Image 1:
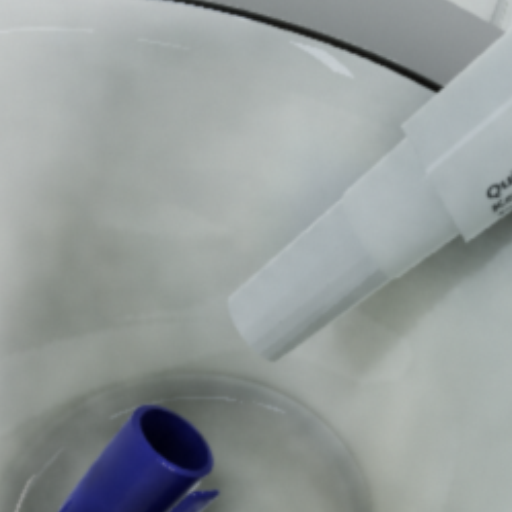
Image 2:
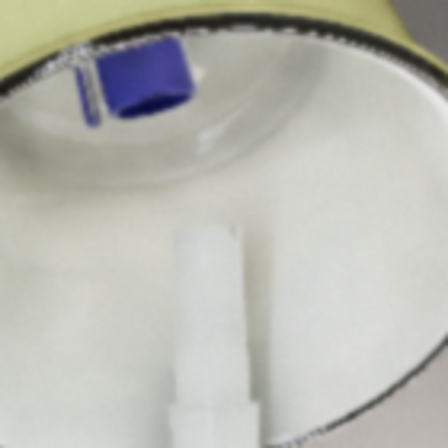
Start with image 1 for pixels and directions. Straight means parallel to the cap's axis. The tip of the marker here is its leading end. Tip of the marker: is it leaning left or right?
Left.

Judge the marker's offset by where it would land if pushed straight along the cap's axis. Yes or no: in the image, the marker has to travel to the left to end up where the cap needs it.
No

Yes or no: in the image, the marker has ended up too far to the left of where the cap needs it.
Yes

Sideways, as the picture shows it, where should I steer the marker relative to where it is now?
Further right

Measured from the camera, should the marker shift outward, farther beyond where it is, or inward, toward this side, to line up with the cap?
Inward

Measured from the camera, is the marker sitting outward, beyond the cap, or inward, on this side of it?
Outward

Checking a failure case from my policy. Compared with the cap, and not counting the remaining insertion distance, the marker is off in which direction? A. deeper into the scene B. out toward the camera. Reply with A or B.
A

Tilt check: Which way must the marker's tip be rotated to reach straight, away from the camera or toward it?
The tip must be rotated 8° toward the camera.
